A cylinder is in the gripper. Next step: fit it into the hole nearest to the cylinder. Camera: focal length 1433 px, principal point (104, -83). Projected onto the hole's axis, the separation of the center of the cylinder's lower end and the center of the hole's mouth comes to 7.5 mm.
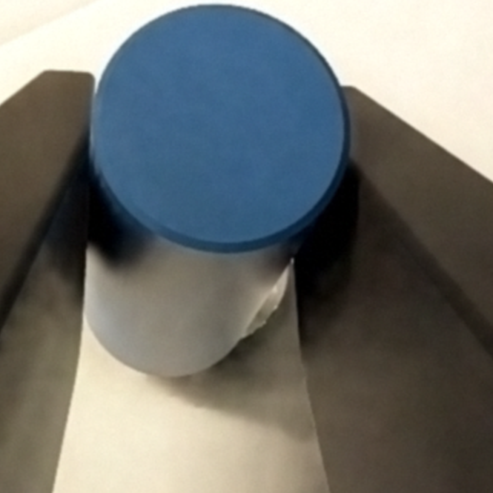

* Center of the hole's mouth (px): (201, 260)
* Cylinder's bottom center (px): (166, 287)
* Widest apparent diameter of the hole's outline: 172 px
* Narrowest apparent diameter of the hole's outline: 164 px
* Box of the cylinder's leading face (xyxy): [80, 202, 253, 377]
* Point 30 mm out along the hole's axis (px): (209, 144)
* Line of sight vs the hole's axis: 18°
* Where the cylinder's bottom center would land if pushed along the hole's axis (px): (166, 310)
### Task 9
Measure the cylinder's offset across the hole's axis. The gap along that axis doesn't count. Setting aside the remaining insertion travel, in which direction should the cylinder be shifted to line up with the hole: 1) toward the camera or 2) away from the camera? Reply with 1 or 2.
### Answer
2
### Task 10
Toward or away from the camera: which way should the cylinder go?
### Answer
Away from the camera
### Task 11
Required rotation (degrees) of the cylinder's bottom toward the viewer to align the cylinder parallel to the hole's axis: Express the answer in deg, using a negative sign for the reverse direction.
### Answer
5
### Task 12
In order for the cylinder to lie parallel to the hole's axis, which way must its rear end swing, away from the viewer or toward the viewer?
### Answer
Away
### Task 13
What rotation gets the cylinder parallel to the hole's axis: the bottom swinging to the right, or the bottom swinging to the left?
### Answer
Right
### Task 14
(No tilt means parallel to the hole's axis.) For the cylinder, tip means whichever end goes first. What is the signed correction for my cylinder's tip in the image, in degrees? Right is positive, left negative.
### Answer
4°
